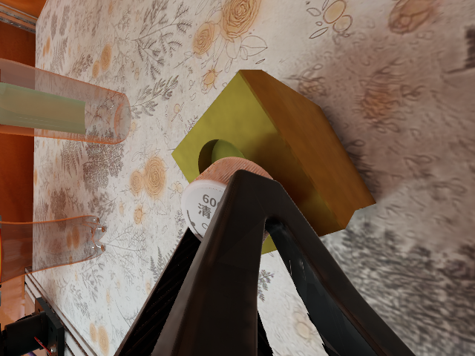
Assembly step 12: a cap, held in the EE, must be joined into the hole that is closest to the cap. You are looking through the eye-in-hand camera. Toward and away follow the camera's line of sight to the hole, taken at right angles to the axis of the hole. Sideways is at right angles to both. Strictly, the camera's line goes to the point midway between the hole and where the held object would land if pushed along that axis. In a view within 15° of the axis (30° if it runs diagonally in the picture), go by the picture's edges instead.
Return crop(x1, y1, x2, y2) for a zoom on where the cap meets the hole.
crop(120, 90, 380, 350)
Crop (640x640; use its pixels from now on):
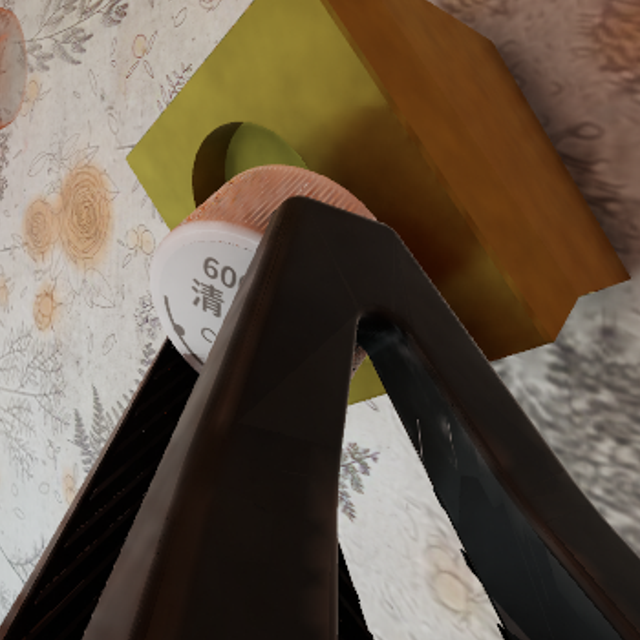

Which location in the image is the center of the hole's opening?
[253, 206]

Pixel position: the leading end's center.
[298, 260]

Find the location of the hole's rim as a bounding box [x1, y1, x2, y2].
[192, 121, 324, 283]

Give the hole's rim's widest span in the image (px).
171 px

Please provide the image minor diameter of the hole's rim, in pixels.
120 px

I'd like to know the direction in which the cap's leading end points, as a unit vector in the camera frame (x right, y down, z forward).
[0.47, -0.46, 0.75]

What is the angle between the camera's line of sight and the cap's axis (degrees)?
44 degrees

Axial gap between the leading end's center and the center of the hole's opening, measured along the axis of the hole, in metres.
0.0139 m

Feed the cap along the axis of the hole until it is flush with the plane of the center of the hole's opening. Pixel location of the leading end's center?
[351, 226]

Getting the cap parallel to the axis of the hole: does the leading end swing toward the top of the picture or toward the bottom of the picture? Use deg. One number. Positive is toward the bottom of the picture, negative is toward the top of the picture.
11

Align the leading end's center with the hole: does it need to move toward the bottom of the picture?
No

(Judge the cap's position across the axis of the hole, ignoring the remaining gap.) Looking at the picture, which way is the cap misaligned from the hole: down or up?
Down

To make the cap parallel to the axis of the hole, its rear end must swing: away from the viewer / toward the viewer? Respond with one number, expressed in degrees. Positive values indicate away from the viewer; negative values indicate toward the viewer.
3

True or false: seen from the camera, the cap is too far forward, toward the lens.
True
